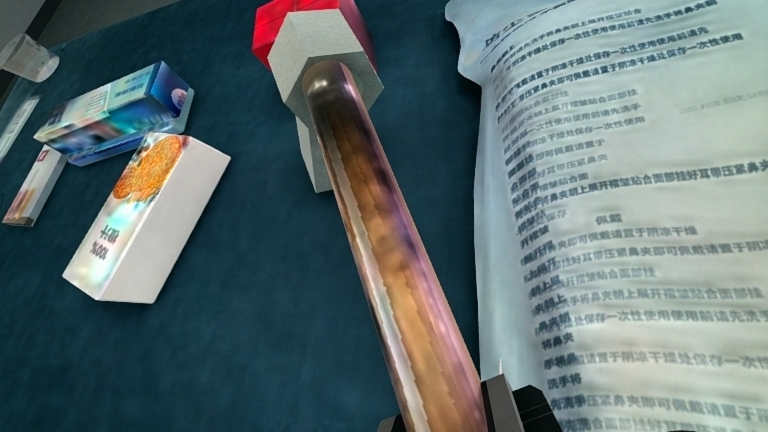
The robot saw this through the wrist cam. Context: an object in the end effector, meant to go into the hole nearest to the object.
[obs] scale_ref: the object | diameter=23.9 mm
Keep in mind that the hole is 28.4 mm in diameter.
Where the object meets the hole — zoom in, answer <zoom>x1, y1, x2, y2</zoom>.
<zoom>190, 0, 470, 280</zoom>
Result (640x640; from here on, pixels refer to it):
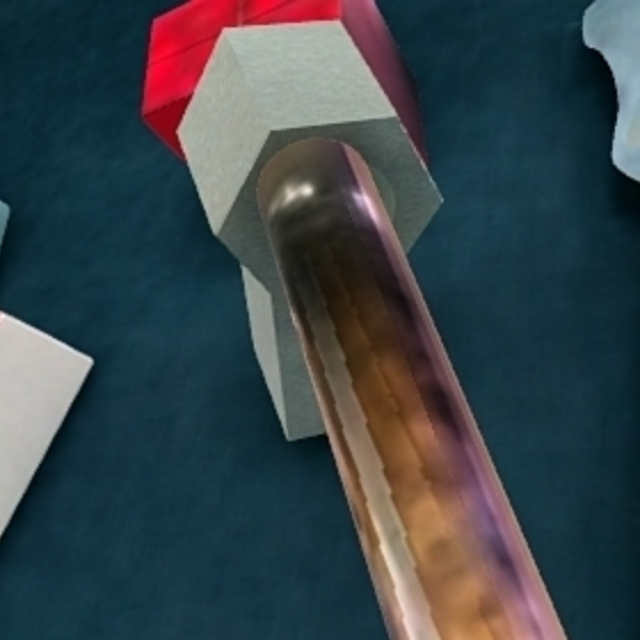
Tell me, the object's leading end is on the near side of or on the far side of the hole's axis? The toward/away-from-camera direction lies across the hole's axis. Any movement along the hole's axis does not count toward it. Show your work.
Leading end at (313, 186), hole at (334, 218)
Gap along the axis ≈ 2.1 mm
Pushed straight in, it lands at (310, 180)
Its miss has a component of 44.6 px to the near side
Scale that way ≈ 3.89 px/mm
Offset = 44.6 / 3.89 = 11.5 mm
=> Near side
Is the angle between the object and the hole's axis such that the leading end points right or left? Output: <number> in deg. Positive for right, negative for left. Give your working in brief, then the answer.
Leading end at (313, 186)
50 mm back along its center line: (376, 361)
If it were straight, that would be at (393, 353)
The difference has a component of 19.2 px left
At about 5.65 px/mm, that's 19.2 / 5.65 = 3.4 mm
Its tail end leans asin(3.4 / 50) = 4° that way, so its leading end points right
=> 4
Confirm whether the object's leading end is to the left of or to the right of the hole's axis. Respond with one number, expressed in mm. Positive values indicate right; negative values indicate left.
-1.1
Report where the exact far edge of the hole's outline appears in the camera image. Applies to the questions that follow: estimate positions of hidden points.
(355, 262)
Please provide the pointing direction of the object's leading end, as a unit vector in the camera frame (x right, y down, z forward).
[-0.30, -0.81, 0.51]
